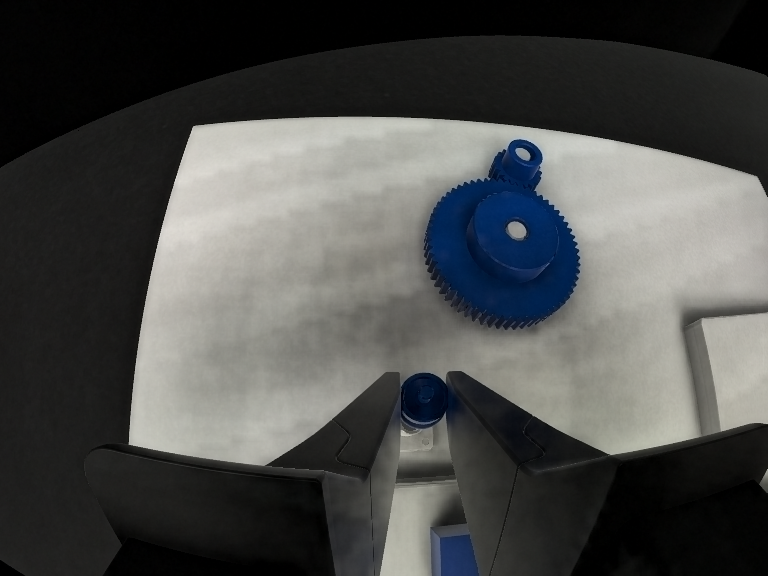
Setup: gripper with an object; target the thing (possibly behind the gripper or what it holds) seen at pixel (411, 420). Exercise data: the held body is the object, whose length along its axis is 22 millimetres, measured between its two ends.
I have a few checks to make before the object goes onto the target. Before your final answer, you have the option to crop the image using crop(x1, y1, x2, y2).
crop(360, 370, 470, 480)
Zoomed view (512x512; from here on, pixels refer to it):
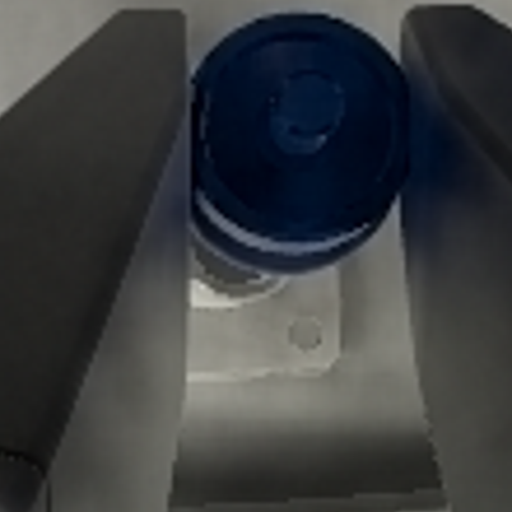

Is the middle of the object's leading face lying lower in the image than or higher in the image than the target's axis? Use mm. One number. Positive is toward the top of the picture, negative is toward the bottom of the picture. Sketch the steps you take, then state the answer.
Leading end at [284, 164], target at [241, 236]
Gap along the axis ≈ 2.8 mm
Pushed straight on, it lands at [277, 169]
Its miss has a component of 67.0 px toward the top of the picture
Scale that way ≈ 15.49 px/mm
Offset = 67.0 / 15.49 = 4.3 mm
Answer: 4.3

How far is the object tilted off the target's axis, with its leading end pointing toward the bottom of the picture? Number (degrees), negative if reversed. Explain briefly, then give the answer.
Leading end at [284, 164]
20 mm back along its center line: [307, 108]
If it were straight, that would be at [340, 121]
The difference has a component of 13.8 px toward the top of the picture
At about 18.91 px/mm, that's 13.8 / 18.91 = 0.7 mm
Its back end leans asin(0.7 / 20) = 2° that way, so its leading end points toward the bottom of the picture
Answer: 2

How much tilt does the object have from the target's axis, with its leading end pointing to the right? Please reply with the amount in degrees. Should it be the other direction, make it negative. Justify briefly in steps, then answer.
Leading end at [284, 164]
20 mm back along its center line: [307, 108]
If it were straight, that would be at [340, 121]
The difference has a component of 32.2 px to the left
At about 19.01 px/mm, that's 32.2 / 19.01 = 1.7 mm
Its back end leans asin(1.7 / 20) = 5° that way, so its leading end points to the right
Answer: 5

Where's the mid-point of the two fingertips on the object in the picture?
[275, 94]

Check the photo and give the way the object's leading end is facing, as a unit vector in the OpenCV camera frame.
[0.03, 0.43, 0.90]

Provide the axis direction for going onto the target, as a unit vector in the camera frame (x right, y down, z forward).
[-0.06, 0.39, 0.92]
